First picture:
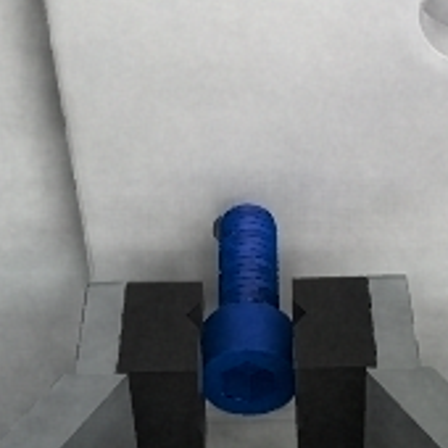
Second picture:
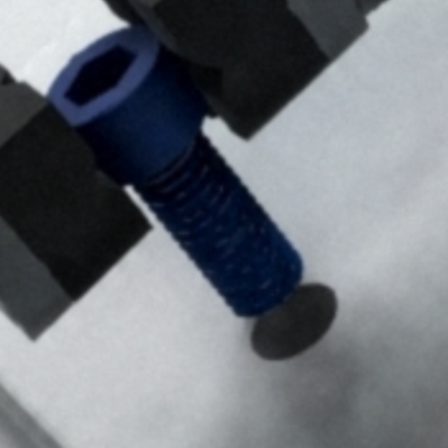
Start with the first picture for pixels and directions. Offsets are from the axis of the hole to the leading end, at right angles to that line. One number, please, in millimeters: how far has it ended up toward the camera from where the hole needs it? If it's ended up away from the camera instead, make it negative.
+3.4 mm
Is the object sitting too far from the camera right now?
No
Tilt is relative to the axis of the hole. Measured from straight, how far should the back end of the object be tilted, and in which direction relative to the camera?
3°, away from the camera
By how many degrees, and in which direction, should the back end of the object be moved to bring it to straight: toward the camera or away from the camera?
3°, away from the camera
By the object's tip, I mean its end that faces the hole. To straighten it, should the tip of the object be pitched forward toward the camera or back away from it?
The tip should be pitched forward toward the camera.
